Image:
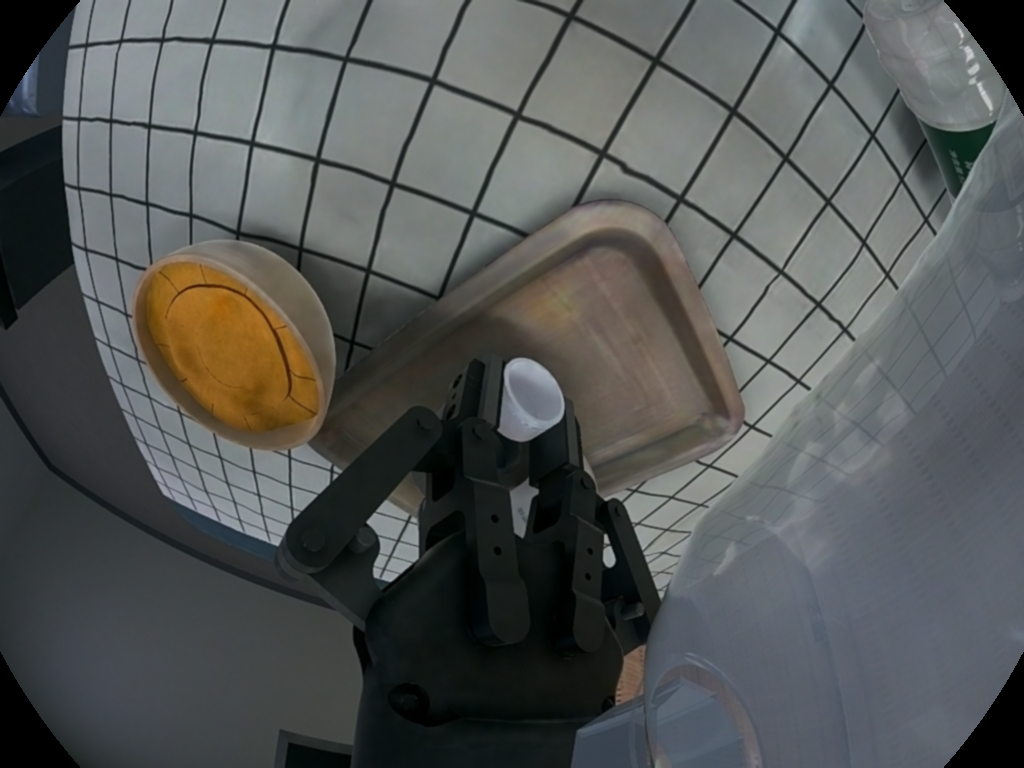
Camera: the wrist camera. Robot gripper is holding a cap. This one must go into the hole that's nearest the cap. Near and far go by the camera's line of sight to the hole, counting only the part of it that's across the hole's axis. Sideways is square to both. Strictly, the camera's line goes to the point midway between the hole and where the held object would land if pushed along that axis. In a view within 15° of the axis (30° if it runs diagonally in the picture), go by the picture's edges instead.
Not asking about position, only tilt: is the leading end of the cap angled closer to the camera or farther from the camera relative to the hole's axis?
farther

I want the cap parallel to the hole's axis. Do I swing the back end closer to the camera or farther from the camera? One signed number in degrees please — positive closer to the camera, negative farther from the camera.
-6

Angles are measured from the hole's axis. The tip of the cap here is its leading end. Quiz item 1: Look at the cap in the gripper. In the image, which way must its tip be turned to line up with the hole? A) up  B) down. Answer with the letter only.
B

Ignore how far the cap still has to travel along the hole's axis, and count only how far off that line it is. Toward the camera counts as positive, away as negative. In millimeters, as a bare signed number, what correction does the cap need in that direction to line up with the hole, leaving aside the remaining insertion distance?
2

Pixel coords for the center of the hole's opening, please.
(490, 436)

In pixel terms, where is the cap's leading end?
(510, 409)

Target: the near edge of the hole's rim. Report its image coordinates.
(472, 453)

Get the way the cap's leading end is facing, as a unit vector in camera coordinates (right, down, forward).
[-0.60, 0.49, 0.63]

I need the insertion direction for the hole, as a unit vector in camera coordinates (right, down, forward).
[-0.60, 0.59, 0.54]

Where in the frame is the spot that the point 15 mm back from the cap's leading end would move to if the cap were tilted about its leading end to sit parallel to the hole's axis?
(533, 388)

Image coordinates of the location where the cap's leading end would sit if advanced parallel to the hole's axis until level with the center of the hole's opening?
(488, 430)
